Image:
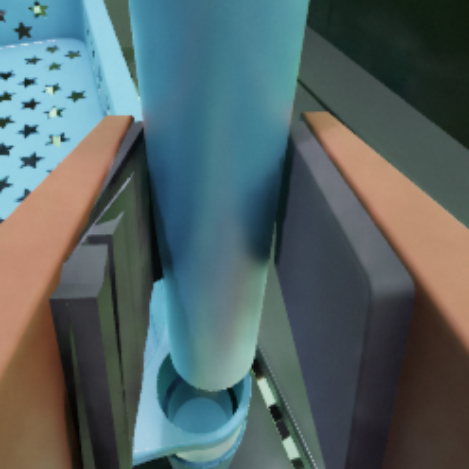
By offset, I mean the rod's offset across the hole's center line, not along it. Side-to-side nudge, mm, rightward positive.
-2.7 mm
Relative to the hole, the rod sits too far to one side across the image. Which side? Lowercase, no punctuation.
right
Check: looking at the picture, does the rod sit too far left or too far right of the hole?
Too far right
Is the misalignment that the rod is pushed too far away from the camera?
Yes
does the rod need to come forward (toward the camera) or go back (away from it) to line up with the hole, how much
forward, 1.8 mm
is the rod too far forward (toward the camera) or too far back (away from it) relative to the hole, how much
too far back, 1.8 mm
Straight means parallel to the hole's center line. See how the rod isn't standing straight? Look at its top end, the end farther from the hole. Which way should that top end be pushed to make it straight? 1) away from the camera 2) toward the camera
2
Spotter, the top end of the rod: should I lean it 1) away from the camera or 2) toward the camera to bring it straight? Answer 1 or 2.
2
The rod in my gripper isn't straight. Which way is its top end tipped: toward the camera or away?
Away from the camera.
